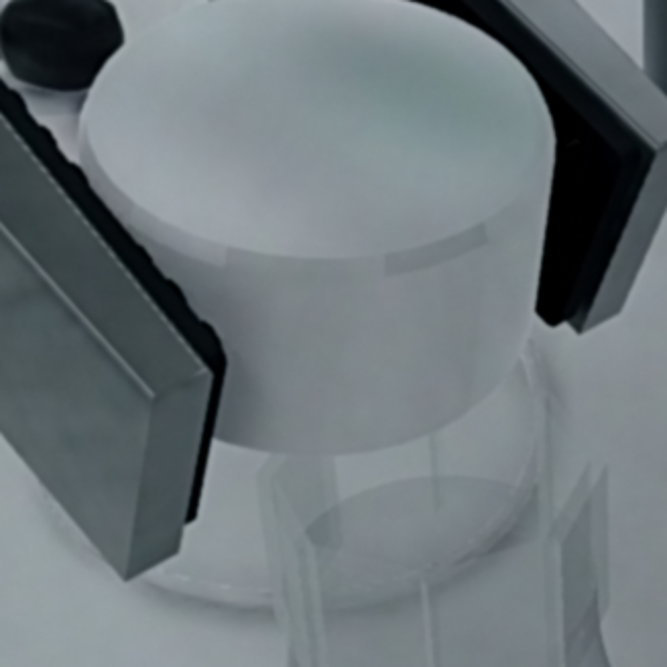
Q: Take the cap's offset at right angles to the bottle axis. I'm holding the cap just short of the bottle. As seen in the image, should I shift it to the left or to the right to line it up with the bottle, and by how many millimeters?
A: To the right, 8 mm

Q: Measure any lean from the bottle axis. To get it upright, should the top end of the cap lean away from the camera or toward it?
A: away

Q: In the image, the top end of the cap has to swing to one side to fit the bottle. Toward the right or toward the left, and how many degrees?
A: Toward the left, 7°

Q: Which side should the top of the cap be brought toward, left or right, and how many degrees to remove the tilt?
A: Left, 7°
